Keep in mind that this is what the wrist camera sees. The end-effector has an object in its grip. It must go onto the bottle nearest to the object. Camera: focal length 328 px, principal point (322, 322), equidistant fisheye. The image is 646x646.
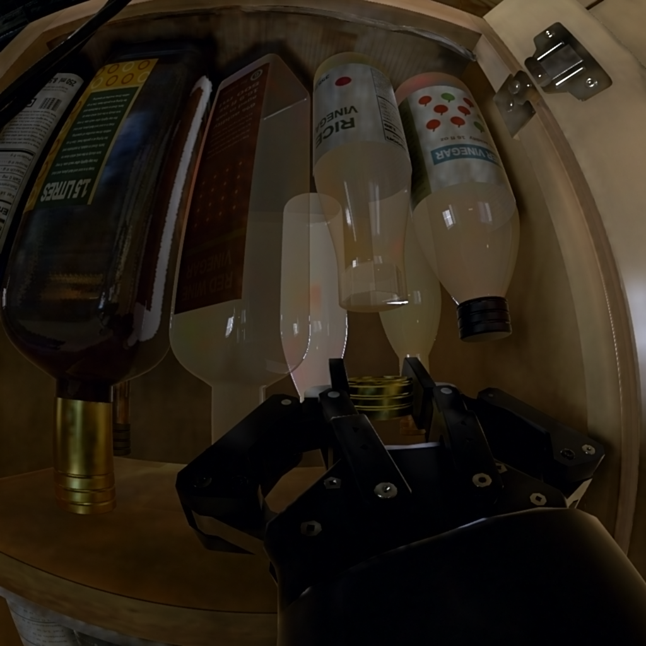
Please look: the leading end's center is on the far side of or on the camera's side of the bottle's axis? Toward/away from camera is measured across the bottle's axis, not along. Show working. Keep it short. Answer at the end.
Leading end at (377, 378), bottle at (373, 302)
Gap along the axis ≈ 33.6 mm
Pushed straight on, it lands at (374, 311)
Its miss has a component of 8.7 px away from the camera
Scale that way ≈ 0.59 px/mm
Offset = 8.7 / 0.59 = 14.7 mm
Answer: Far side
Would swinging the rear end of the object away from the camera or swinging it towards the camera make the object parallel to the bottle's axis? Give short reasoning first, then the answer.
If it were straight, the object would be seen about 86° from end-on
It's seen about 94° from end-on
Its rear end leans 94 - 86 = 8° away from the camera, so its leading end points towards the camera
Answer: Towards
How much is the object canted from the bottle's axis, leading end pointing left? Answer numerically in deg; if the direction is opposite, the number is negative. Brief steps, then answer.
Leading end at (377, 378)
10 mm back along its center line: (377, 398)
If it were straight, that would be at (378, 398)
The difference has a component of 0.4 px left
At about 2.06 px/mm, that's 0.4 / 2.06 = 0.2 mm
Its rear end leans asin(0.2 / 10) = 1° that way, so its leading end points right
Answer: -1
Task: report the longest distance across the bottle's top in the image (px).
70
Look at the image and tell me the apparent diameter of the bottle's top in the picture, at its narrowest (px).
21
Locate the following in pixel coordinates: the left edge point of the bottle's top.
(338, 305)
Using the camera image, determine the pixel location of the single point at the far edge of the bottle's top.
(374, 312)
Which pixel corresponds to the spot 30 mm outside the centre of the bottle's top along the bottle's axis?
(376, 367)
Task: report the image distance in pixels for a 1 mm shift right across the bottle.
2.2
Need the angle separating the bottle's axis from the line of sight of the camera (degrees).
73
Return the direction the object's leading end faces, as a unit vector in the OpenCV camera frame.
[-0.02, -0.99, 0.11]
